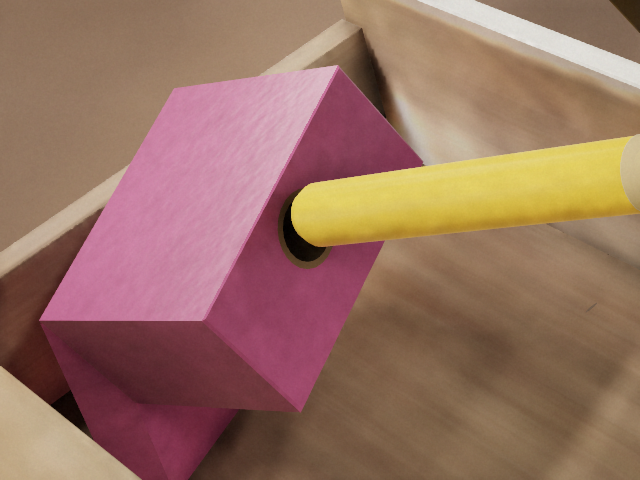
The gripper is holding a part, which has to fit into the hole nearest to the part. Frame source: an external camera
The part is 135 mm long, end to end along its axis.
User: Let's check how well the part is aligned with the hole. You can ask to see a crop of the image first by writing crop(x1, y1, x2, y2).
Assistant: crop(160, 40, 500, 380)
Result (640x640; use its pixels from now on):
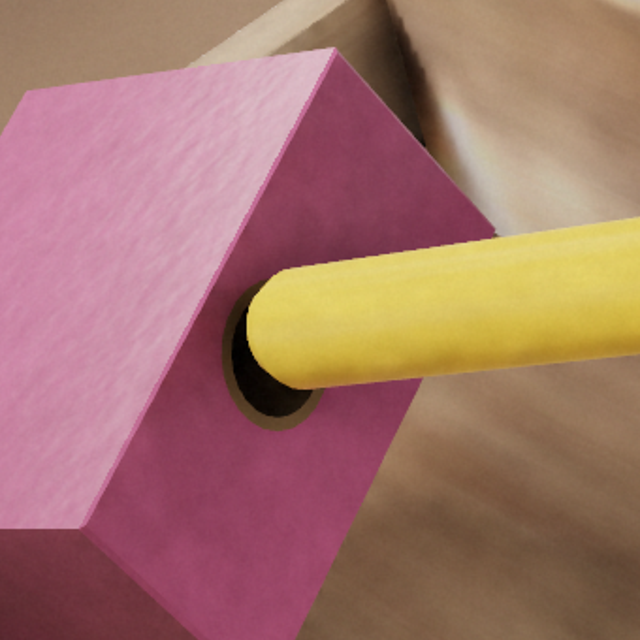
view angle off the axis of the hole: 44 degrees
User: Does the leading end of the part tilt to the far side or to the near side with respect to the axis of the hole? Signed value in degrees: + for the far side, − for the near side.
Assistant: 2
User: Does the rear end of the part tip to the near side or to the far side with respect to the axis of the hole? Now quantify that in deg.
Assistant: 2 degrees to the near side
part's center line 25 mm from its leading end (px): (426, 310)
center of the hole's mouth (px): (277, 354)
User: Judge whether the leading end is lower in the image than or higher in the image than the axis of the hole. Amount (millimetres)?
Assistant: 3.0 mm higher
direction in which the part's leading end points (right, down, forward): [-0.67, 0.08, 0.74]
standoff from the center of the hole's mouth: 6.9 mm
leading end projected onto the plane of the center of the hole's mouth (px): (242, 332)
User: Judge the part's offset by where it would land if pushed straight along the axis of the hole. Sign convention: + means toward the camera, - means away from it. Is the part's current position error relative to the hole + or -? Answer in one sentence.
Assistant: The error is +.
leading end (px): (282, 330)
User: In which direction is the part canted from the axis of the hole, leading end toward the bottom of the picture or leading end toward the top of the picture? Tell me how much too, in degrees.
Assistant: 3 degrees down
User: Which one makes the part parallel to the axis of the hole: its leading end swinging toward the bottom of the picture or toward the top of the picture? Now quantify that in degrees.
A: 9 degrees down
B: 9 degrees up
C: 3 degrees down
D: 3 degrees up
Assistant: D
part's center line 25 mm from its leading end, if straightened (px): (432, 321)
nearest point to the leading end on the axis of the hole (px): (316, 352)
